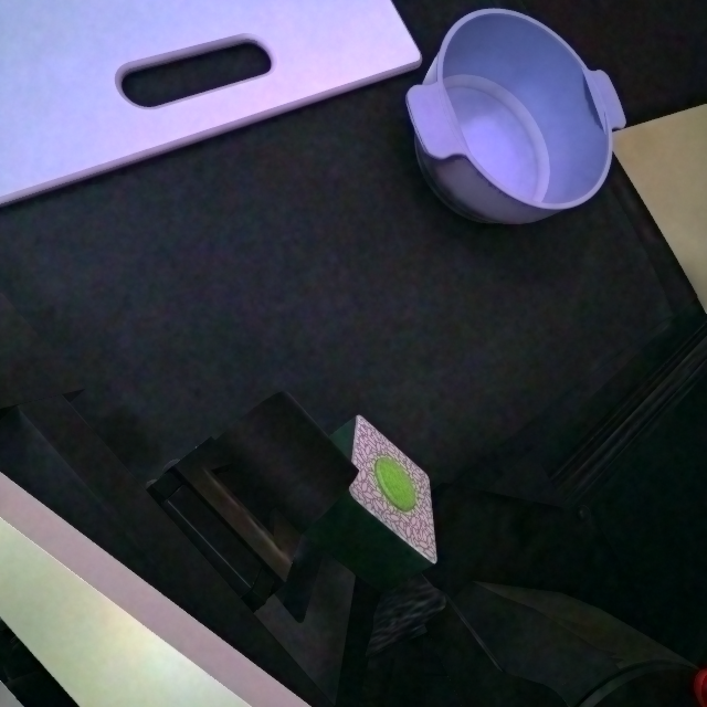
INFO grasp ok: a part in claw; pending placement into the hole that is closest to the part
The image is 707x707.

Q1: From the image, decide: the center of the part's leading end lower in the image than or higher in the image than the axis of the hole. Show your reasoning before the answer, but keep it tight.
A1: Leading end at (346, 515), hole at (280, 535)
Gap along the axis ≈ 25.0 mm
Pushed straight in, it lands at (287, 550)
Its miss has a component of 17.2 px toward the bottom of the picture
Scale that way ≈ 3.05 px/mm
Offset = 17.2 / 3.05 = 5.6 mm
Final answer: Lower
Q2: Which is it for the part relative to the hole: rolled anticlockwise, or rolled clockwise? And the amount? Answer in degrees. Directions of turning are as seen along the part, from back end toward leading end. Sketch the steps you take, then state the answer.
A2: Across its leading end, its midline runs from (305, 482) to (385, 545)
Matched to the hole, that would run from (309, 473) to (384, 556)
So it's rolled about 14° anticlockwise
Final answer: 14 degrees anticlockwise
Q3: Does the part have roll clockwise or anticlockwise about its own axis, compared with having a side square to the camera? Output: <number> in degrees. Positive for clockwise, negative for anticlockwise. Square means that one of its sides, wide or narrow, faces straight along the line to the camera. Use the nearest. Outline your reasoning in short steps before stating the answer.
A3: Across its leading end, its midline runs from (305, 482) to (385, 545)
Square to the camera, that would run from (318, 465) to (377, 568)
So it's rolled about 35° anticlockwise
Final answer: -35
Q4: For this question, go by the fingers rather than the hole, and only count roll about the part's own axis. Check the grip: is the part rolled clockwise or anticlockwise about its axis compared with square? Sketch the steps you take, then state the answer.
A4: Across its leading end, its midline runs from (305, 482) to (385, 545)
Square in the fingers, that would run from (309, 472) to (383, 557)
So it's rolled about 16° anticlockwise
Final answer: Anticlockwise
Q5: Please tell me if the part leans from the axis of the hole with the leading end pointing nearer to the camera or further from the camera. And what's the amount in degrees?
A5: 11 degrees further
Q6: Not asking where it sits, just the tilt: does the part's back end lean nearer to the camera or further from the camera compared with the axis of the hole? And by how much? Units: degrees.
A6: 11 degrees nearer
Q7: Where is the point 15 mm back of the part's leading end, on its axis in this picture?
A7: (380, 493)
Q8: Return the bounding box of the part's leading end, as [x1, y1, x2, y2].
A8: [294, 444, 385, 597]
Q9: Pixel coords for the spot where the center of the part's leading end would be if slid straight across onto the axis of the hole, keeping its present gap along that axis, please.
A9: (338, 499)
